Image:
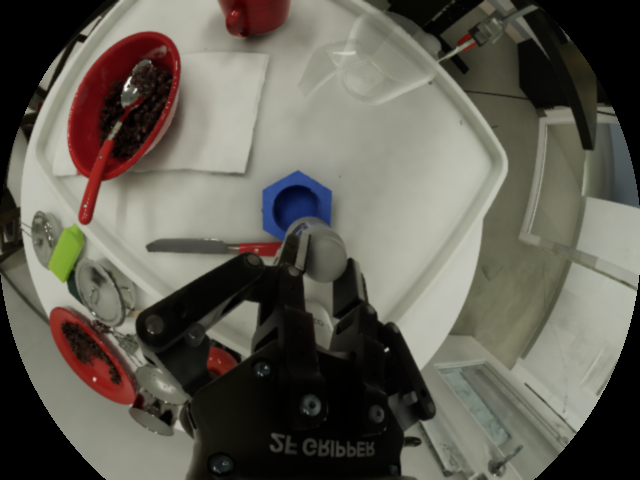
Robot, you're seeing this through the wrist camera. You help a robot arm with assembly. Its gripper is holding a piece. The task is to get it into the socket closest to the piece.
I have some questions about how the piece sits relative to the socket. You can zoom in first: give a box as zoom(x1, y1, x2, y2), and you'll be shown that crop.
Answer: zoom(240, 170, 400, 330)
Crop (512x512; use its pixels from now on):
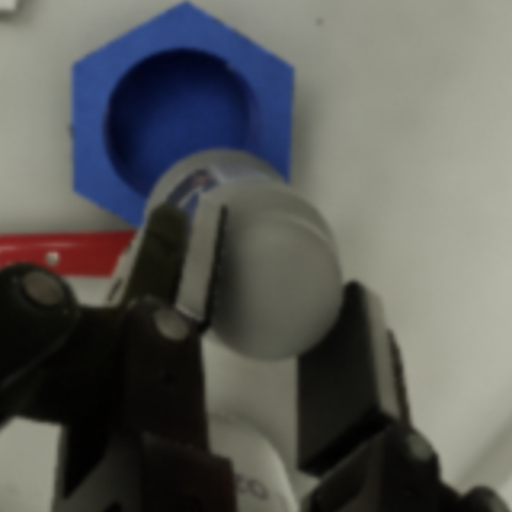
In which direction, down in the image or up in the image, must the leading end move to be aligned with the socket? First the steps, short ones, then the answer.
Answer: Leading end at x=220, y=226, socket at x=182, y=128
Gap along the axis ≈ 3.9 mm
Pushed straight in, it lands at x=219, y=222
Its miss has a component of 95.4 px down in the image
Scale that way ≈ 3.46 px/mm
Offset = 95.4 / 3.46 = 27.6 mm
Final answer: up
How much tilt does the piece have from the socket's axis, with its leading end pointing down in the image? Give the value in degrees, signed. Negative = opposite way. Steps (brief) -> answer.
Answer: Leading end at x=220, y=226
50 mm back along its center line: x=255, y=270
If it were straight, that would be at x=245, y=284
The difference has a component of 12.8 px up in the image
At about 4.37 px/mm, that's 12.8 / 4.37 = 2.9 mm
Its back end leans asin(2.9 / 50) = 3° that way, so its leading end points down in the image
Final answer: 3
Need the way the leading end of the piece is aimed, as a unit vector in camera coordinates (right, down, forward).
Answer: [-0.20, -0.19, 0.96]
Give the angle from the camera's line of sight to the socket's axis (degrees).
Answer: 7
